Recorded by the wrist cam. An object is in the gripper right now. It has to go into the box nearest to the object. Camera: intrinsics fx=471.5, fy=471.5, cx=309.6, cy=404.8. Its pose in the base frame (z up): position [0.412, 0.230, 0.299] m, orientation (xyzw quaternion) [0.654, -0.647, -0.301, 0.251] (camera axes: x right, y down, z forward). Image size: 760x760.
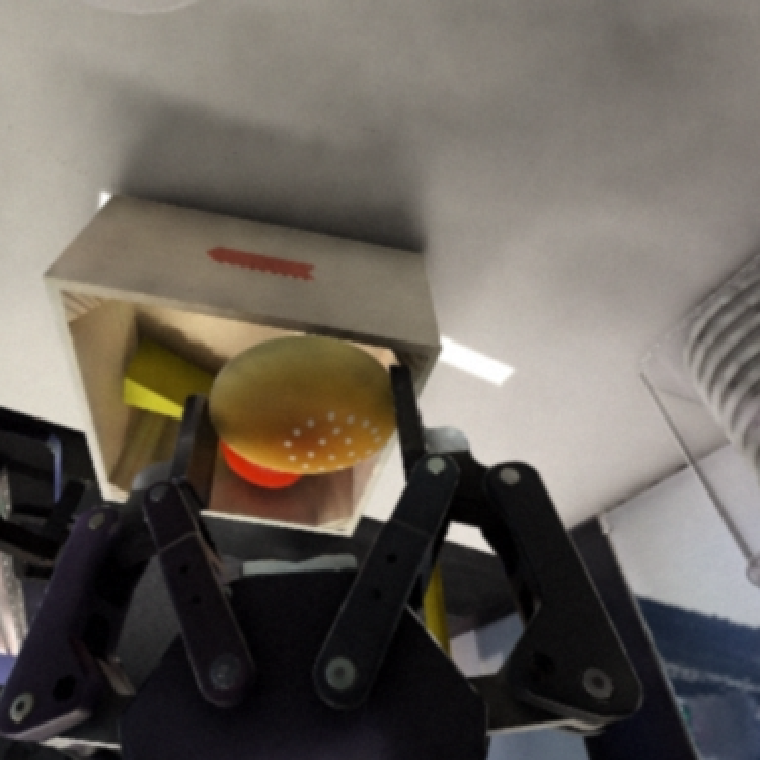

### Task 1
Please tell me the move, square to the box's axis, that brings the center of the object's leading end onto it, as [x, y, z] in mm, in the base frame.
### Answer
[-27.9, 29.6, 0.0]
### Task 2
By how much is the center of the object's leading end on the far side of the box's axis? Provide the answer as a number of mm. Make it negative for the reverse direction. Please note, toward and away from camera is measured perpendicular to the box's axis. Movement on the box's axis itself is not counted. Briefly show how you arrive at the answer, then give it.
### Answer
Leading end at [304, 402], box at [237, 439]
Gap along the axis ≈ 3.4 mm
Pushed straight in, it lands at [305, 395]
Its miss has a component of 54.7 px closer to the camera
Scale that way ≈ 1.65 px/mm
Offset = 54.7 / 1.65 = 33.2 mm
=> -33.2
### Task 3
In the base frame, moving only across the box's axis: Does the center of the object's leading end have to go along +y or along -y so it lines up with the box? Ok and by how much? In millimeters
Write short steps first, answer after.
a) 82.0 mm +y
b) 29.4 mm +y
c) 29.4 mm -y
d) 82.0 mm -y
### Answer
Move right ≈ -23.6 mm, along [-0.19, -0.98, 0.00]
Move farther from the camera ≈ 33.1 mm, along [-0.98, 0.19, 0.00]
y: -23.6 × -0.98 + 33.1 × 0.19 = 29.4 mm
=> b
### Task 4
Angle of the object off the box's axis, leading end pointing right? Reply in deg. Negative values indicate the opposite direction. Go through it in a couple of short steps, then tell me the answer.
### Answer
Leading end at [304, 402]
10 mm back along its center line: [304, 423]
If it were straight, that would be at [302, 421]
The difference has a component of 2.3 px right
At about 2.77 px/mm, that's 2.3 / 2.77 = 0.8 mm
Its back end leans asin(0.8 / 10) = 5° that way, so its leading end points left
=> -5
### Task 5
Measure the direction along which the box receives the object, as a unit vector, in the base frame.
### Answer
[0.00, 0.00, -1.00]
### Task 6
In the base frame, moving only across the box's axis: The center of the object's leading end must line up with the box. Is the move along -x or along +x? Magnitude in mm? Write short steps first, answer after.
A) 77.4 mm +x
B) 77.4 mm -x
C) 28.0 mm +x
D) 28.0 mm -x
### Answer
Move right ≈ -23.6 mm, along [-0.19, -0.98, 0.00]
Move farther from the camera ≈ 33.1 mm, along [-0.98, 0.19, 0.00]
x: -23.6 × -0.19 + 33.1 × -0.98 = -28.0 mm
=> D
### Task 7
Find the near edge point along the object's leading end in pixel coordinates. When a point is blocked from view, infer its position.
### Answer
[322, 333]
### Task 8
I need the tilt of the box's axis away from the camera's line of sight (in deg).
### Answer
52
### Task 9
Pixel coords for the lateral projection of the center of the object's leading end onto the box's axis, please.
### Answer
[236, 446]
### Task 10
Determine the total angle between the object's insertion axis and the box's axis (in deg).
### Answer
5
